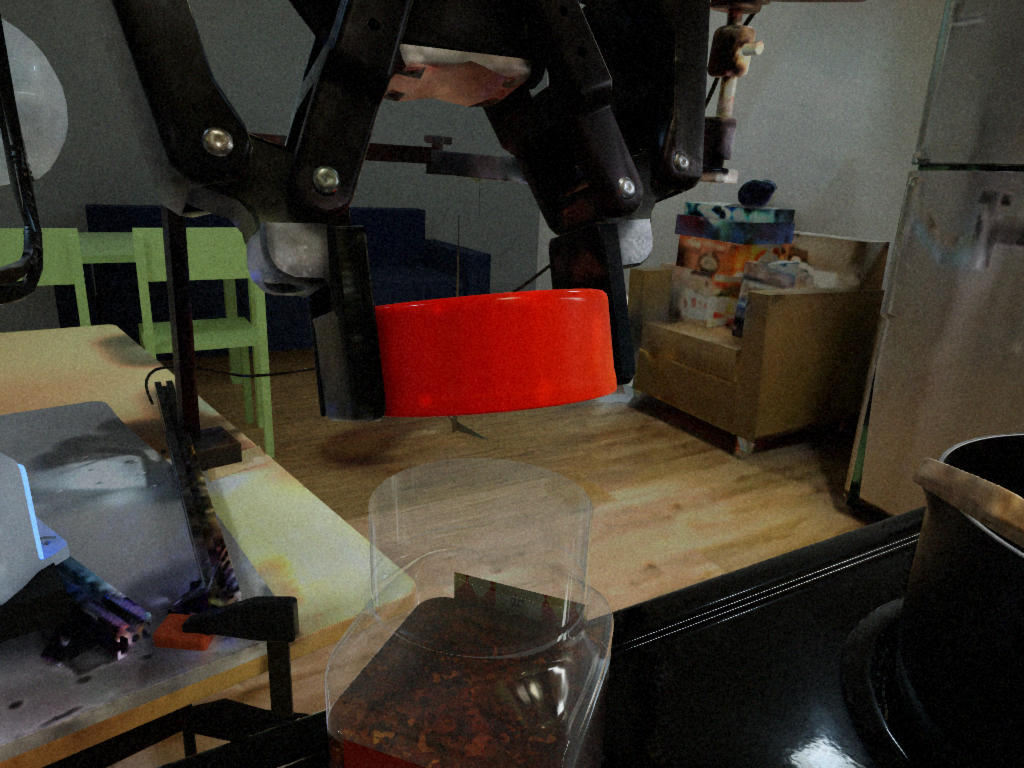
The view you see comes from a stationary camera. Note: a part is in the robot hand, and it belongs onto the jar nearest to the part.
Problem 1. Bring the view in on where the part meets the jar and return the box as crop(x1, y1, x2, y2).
crop(280, 250, 650, 620)
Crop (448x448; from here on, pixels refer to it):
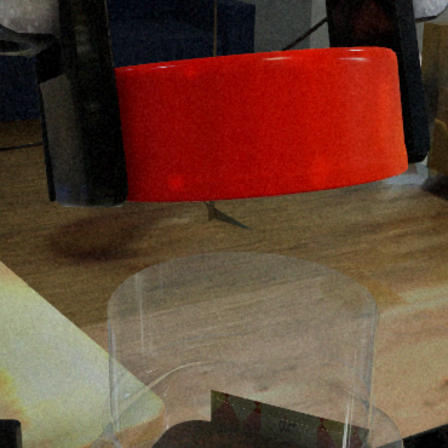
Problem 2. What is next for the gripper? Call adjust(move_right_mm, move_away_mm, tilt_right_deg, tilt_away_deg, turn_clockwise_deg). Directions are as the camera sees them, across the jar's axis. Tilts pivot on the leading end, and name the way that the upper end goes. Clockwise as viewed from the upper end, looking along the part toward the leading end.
adjust(-1.2, -4.7, 7, -12, 0)
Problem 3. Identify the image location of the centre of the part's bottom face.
x=256, y=183
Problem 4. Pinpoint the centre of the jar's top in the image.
x=245, y=303
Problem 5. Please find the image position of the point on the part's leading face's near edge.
x=251, y=204
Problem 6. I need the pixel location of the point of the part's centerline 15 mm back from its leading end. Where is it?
x=249, y=101
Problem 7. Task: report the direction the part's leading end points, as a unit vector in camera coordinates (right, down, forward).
[0.09, 0.99, 0.09]
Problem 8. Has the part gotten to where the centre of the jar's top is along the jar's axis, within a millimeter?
No
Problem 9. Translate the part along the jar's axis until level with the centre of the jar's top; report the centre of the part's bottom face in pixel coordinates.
x=252, y=292
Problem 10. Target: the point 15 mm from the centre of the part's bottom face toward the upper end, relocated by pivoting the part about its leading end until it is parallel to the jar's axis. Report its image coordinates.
x=259, y=103
